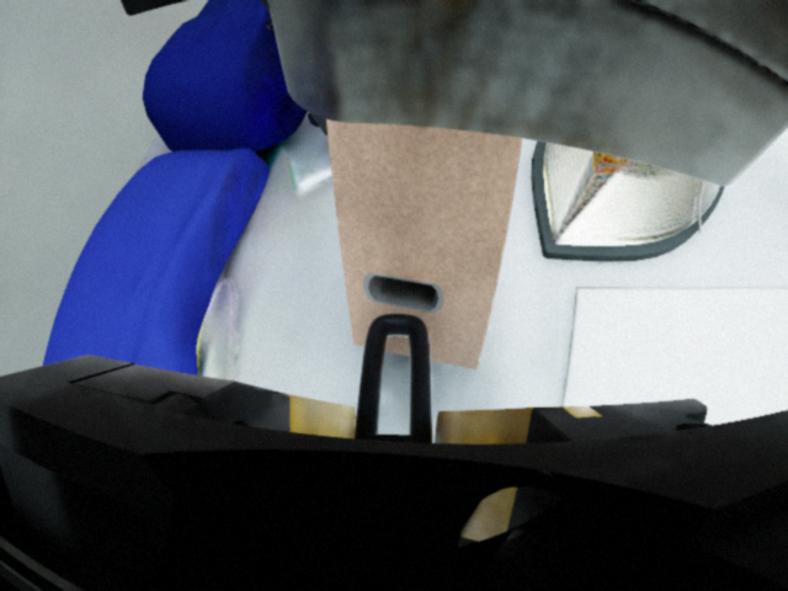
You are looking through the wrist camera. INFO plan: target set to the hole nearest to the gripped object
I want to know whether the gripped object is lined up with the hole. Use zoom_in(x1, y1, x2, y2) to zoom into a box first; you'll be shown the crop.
zoom_in(270, 230, 550, 510)
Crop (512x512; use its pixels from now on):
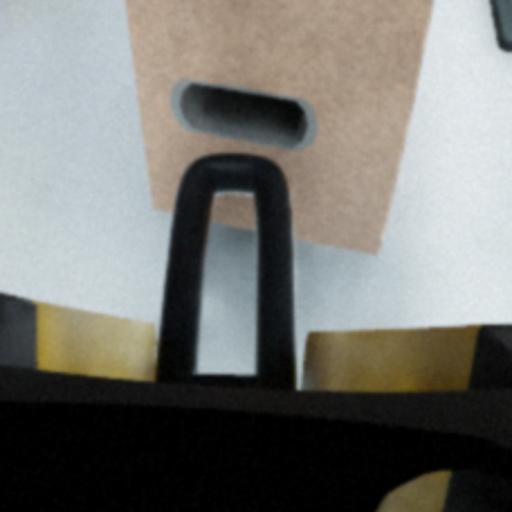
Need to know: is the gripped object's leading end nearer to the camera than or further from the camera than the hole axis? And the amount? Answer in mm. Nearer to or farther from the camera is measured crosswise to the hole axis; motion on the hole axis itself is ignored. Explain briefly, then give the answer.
Leading end at (235, 158), hole at (242, 115)
Gap along the axis ≈ 4.2 mm
Pushed straight in, it lands at (241, 141)
Its miss has a component of 25.0 px further from the camera
Scale that way ≈ 4.05 px/mm
Offset = 25.0 / 4.05 = 6.2 mm
Final answer: Further, 6.2 mm
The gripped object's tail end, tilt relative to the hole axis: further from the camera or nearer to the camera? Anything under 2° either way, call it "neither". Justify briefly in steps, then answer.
If it were straight, the gripped object would be seen about 48° from end-on
It's seen about 55° from end-on
Its tail end leans 55 - 48 = 7° further from the camera, so its leading end points nearer to the camera
Final answer: Further
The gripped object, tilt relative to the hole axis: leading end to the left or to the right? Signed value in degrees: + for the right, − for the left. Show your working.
Leading end at (235, 158)
30 mm back along its center line: (227, 321)
If it were straight, that would be at (180, 299)
The difference has a component of 52.9 px to the right
At about 6.73 px/mm, that's 52.9 / 6.73 = 7.9 mm
Its tail end leans asin(7.9 / 30) = 15° that way, so its leading end points to the left
Final answer: -15
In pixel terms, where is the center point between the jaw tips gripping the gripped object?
(226, 367)
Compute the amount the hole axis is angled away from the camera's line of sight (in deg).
44°
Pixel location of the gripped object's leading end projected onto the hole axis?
(236, 131)
